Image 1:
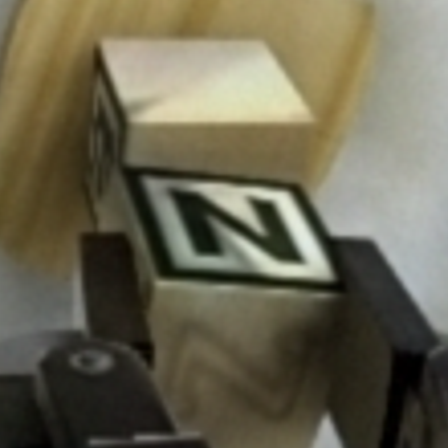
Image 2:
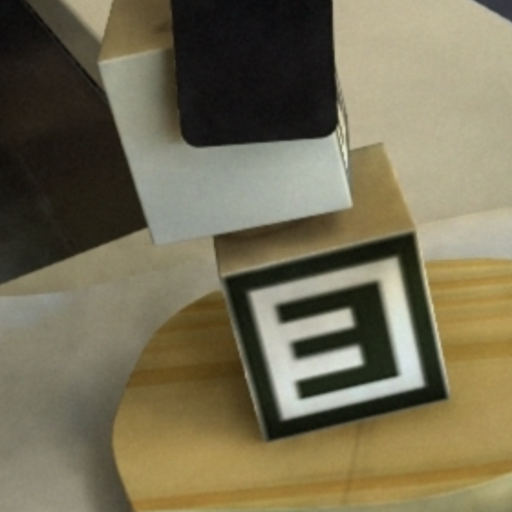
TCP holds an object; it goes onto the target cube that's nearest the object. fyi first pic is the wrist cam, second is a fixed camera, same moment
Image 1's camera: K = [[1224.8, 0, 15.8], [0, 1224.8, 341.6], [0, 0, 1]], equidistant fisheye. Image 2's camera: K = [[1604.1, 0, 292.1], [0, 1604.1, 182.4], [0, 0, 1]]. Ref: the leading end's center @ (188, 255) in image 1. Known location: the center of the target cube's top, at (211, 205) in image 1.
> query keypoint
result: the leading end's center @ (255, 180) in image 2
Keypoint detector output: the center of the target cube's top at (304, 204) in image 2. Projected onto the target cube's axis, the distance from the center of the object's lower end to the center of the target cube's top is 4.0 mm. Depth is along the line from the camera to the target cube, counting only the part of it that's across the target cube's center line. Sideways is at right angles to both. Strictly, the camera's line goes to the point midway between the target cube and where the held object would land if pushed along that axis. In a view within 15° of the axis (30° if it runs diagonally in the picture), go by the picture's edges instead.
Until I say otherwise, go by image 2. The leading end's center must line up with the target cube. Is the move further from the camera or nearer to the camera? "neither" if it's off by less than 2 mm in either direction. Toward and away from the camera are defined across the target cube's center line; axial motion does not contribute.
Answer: Nearer
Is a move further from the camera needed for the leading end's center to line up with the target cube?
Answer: No
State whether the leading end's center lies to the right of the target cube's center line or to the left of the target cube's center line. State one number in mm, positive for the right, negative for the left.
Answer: -6.4
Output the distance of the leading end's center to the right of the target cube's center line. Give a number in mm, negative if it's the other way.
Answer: -6.4
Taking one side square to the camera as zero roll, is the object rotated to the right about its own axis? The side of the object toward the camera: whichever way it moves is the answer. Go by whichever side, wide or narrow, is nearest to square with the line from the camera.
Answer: No
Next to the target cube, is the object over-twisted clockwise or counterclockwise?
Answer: clockwise
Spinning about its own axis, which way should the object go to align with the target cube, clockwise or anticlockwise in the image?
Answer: It should go anticlockwise.
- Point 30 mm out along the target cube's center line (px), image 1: (259, 320)
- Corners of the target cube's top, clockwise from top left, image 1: (123, 118), (317, 120), (288, 284), (108, 287)
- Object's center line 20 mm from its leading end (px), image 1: (216, 334)
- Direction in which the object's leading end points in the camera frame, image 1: [-0.09, -0.61, 0.79]
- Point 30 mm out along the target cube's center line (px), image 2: (261, 23)
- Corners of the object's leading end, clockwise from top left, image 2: (167, 154), (348, 118), (354, 209), (153, 248)
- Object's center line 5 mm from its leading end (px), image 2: (247, 151)
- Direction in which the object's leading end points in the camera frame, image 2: [0.22, 0.86, 0.46]
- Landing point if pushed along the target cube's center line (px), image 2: (261, 202)
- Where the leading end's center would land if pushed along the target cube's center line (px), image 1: (182, 241)
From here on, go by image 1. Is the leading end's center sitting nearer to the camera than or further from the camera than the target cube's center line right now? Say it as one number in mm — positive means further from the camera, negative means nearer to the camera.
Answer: 4.3
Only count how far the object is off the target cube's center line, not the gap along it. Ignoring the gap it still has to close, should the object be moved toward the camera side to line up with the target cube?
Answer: Yes
